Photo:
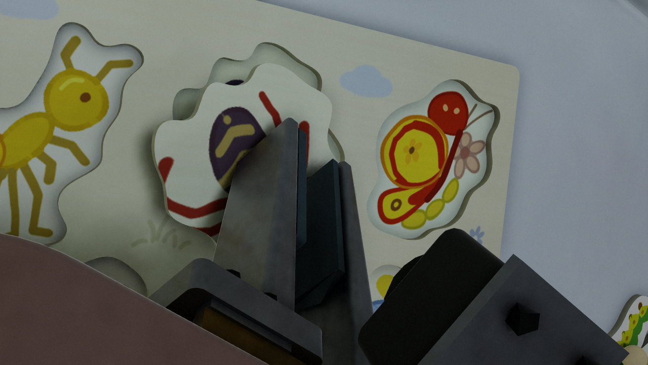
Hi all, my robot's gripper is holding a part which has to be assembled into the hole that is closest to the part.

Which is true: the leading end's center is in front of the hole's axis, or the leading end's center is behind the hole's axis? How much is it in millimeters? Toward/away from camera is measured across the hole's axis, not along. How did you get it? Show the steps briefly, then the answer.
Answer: Leading end at [258, 178], hole at [264, 140]
Gap along the axis ≈ 28.5 mm
Pushed straight in, it lands at [226, 171]
Its miss has a component of 35.0 px toward the viewer
Scale that way ≈ 2.76 px/mm
Offset = 35.0 / 2.76 = 12.7 mm
So: 12.7 mm in front
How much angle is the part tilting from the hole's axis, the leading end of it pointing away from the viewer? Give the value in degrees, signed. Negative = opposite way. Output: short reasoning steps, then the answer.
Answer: If it were straight, the part would be seen about 23° from end-on
It's seen about 23° from end-on
Its back end leans 23 - 23 = 0°
So: 0
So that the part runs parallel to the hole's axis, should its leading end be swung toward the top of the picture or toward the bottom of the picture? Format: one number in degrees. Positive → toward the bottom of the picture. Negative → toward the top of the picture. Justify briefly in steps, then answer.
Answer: Leading end at [258, 178]
10 mm back along its center line: [271, 181]
If it were straight, that would be at [271, 180]
The difference has a component of 1.2 px toward the bottom of the picture
At about 3.56 px/mm, that's 1.2 / 3.56 = 0.3 mm
Its back end leans asin(0.3 / 10) = 2° that way, so its leading end points toward the top of the picture
So: 2
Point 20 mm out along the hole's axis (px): [289, 141]
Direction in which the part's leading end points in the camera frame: [-0.47, -0.11, 0.87]
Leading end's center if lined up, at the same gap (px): [301, 142]
